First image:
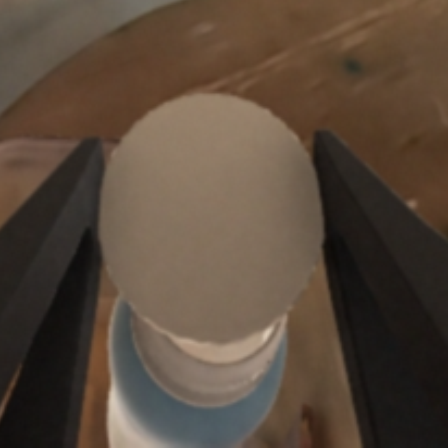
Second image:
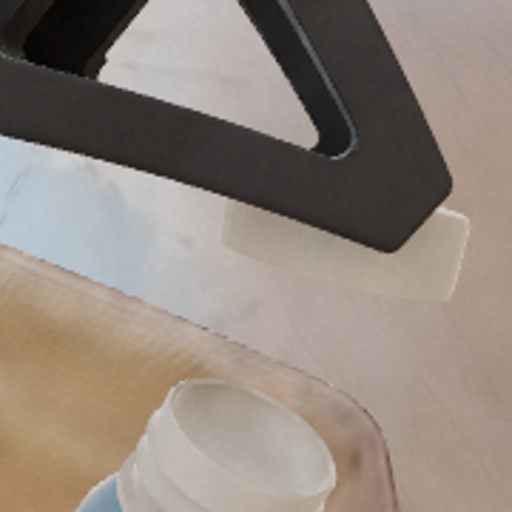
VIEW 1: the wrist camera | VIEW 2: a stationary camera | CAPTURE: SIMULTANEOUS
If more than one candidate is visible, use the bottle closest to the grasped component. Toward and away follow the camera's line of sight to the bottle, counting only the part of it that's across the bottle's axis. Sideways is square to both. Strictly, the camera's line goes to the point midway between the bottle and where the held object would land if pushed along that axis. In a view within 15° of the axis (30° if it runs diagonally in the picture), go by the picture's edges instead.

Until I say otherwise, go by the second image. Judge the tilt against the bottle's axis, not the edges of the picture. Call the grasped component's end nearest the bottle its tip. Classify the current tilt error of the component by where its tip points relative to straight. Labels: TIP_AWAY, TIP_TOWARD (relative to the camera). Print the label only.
TIP_TOWARD

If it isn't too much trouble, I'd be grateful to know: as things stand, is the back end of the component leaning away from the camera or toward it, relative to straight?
Away

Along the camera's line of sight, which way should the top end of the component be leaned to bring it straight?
Toward the camera

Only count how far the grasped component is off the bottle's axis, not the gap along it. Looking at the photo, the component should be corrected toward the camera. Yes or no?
Yes

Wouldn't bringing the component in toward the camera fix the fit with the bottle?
Yes

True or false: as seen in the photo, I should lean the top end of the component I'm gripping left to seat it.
False

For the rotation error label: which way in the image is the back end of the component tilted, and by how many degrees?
Left, 15°

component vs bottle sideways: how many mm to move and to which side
2 mm, right

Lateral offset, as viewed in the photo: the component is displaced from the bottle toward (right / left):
Left
